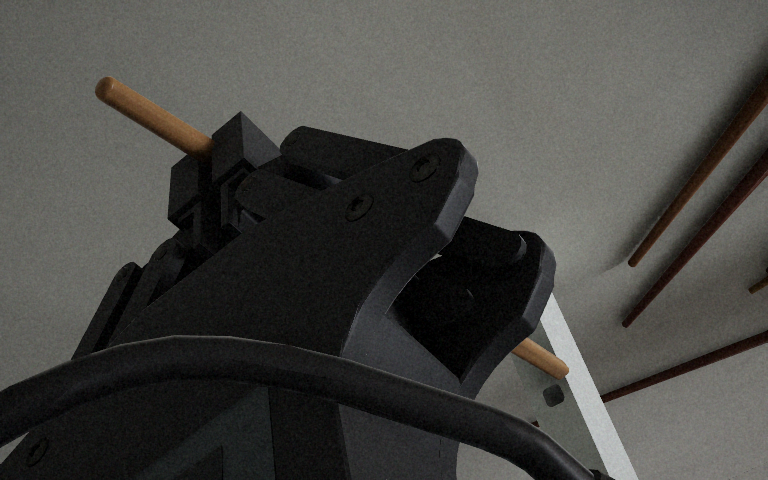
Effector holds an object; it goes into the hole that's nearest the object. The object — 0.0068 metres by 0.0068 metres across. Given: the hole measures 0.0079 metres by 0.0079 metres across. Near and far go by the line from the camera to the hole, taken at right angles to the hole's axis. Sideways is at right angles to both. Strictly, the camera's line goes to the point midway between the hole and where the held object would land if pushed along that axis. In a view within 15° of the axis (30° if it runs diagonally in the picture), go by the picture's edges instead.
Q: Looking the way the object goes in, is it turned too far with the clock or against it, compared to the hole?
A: Against it
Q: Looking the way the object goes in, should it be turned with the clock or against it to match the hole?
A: With it
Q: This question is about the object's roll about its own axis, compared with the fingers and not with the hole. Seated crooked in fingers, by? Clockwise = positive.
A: -6°
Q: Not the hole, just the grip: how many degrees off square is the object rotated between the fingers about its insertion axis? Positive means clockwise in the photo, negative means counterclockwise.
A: -6°
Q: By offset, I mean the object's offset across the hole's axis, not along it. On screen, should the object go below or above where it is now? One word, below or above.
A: below
